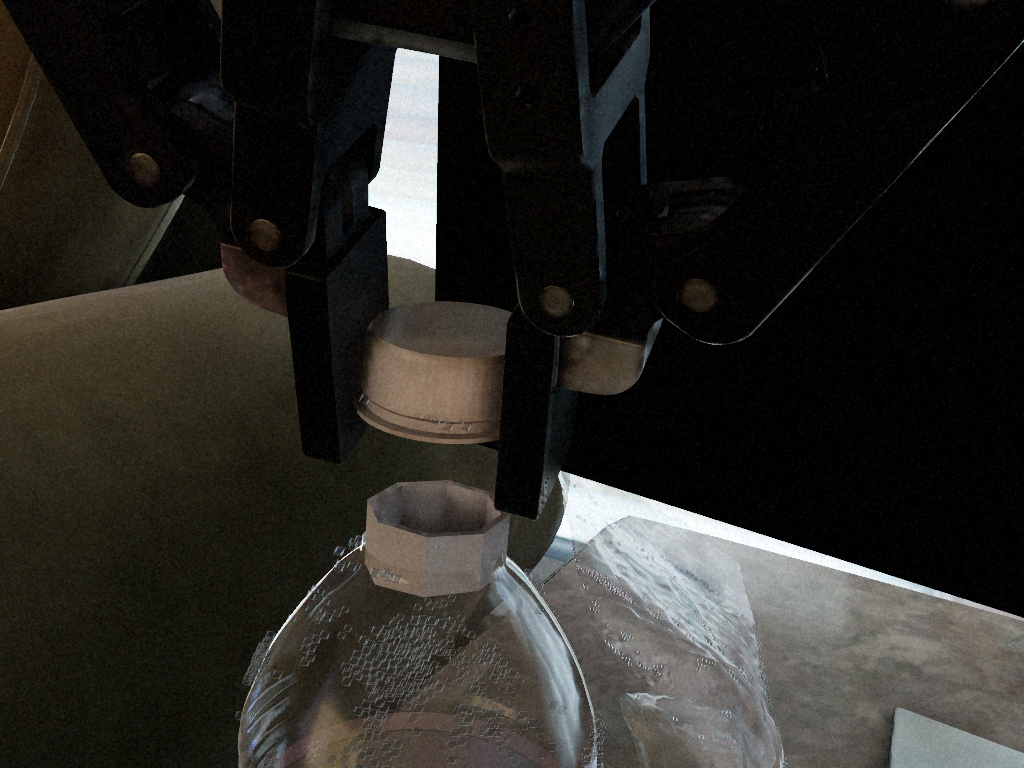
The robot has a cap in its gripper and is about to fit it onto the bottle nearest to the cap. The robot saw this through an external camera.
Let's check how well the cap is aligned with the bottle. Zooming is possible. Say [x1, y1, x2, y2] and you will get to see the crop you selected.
[220, 250, 650, 680]
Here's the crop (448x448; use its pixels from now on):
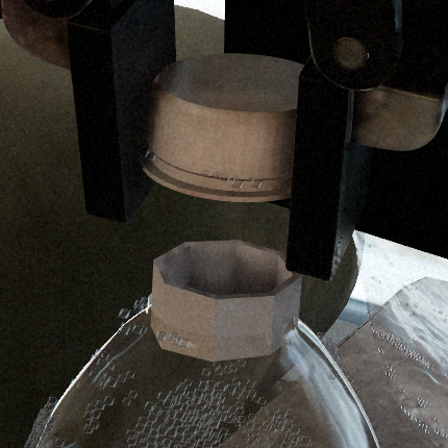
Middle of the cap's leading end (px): x=236, y=163
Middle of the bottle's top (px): x=227, y=267
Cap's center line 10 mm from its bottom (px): x=240, y=104
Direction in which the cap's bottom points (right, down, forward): [-0.08, 0.92, 0.38]
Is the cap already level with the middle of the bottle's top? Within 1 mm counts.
No
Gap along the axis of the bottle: 2.02 cm
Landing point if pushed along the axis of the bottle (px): x=228, y=280
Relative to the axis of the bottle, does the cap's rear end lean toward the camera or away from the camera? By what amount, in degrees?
5 degrees toward
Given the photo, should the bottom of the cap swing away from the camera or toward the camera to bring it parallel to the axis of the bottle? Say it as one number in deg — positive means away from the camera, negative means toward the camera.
-5
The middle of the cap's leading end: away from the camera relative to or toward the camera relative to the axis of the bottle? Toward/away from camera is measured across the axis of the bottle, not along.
Toward
